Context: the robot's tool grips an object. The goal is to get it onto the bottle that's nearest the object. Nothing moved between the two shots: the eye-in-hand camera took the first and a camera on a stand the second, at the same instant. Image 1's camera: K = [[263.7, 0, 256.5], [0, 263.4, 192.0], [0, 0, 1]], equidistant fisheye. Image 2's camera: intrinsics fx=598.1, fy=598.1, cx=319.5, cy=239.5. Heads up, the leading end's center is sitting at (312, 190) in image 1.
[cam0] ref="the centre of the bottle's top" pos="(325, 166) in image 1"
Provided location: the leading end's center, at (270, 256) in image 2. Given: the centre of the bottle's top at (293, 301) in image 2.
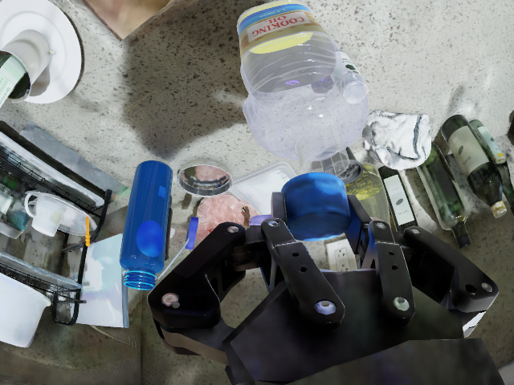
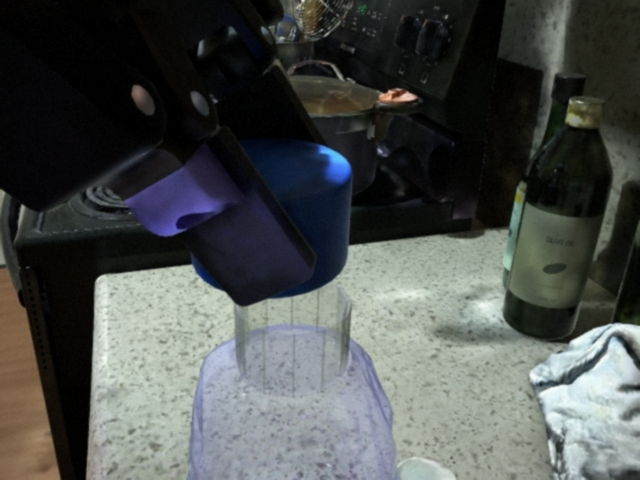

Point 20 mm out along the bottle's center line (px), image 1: (331, 190)

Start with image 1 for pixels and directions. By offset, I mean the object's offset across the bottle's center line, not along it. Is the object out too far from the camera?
No

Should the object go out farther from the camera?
Yes
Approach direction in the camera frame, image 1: [-0.07, -0.84, 0.54]
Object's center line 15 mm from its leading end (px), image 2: (269, 207)
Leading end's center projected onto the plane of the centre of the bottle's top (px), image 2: (270, 324)
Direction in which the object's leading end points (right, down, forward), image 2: [-0.03, 0.87, 0.50]
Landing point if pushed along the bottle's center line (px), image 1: (306, 163)

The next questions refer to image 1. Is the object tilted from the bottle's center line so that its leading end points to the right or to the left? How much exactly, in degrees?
4.2° right
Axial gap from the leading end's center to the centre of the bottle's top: 22 mm
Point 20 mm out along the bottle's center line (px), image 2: (294, 242)
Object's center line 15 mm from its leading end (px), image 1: (315, 211)
